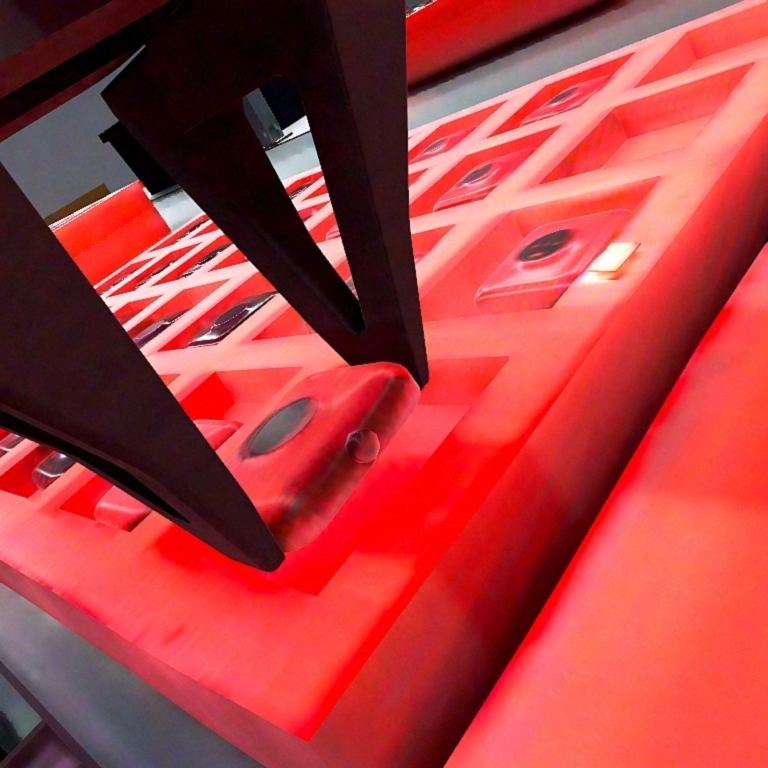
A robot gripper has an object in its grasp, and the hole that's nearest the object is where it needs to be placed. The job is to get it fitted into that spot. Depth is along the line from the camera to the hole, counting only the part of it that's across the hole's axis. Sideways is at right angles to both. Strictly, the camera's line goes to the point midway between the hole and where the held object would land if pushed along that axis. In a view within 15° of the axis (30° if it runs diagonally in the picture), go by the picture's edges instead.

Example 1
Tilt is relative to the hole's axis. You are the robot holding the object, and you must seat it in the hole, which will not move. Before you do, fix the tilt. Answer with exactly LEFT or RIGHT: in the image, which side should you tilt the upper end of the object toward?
RIGHT
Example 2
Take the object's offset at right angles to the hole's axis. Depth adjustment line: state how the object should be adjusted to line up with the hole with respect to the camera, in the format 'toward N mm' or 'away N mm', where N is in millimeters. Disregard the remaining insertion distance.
away 6.6 mm
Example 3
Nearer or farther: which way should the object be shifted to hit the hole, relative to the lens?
Farther
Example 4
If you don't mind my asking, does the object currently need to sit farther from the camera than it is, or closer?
farther
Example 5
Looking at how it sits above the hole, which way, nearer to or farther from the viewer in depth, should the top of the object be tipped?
Toward the viewer
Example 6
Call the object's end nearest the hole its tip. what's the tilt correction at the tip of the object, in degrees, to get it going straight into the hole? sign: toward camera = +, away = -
-2°
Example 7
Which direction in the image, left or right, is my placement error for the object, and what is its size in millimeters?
Left, 5.2 mm
